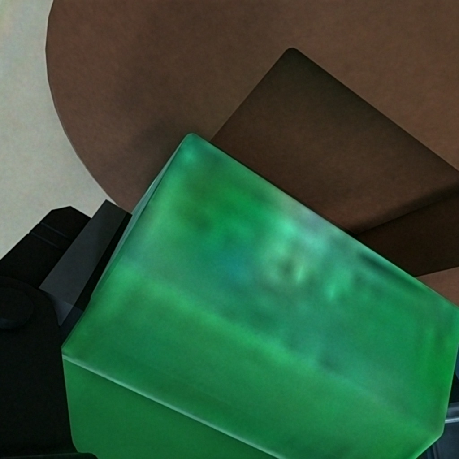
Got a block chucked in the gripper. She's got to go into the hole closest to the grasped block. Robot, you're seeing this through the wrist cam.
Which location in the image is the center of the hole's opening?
[325, 214]
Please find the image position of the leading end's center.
[262, 259]
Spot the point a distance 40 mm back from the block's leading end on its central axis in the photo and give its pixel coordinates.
[190, 430]
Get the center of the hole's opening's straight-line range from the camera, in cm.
10.2 cm
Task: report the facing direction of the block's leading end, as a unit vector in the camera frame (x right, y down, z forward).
[0.39, -0.83, 0.40]
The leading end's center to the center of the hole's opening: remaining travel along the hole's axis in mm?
13.6 mm
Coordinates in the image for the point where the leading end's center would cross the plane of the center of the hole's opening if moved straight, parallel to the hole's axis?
[278, 213]
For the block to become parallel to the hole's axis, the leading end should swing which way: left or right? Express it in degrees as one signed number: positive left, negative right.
3
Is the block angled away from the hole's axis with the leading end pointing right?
Yes
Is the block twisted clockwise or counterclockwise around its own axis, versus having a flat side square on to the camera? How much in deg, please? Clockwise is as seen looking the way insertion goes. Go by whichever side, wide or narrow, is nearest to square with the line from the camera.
Clockwise, 21°
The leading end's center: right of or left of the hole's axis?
Left
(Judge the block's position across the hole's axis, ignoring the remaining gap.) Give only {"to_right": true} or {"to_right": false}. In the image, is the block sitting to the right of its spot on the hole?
{"to_right": false}
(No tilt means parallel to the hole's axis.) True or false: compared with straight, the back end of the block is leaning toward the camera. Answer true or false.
false
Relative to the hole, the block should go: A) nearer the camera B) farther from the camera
A
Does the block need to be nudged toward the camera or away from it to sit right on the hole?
Toward it
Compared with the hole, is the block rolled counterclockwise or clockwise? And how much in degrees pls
Counterclockwise, 1°
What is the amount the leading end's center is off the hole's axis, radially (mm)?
12.4 mm
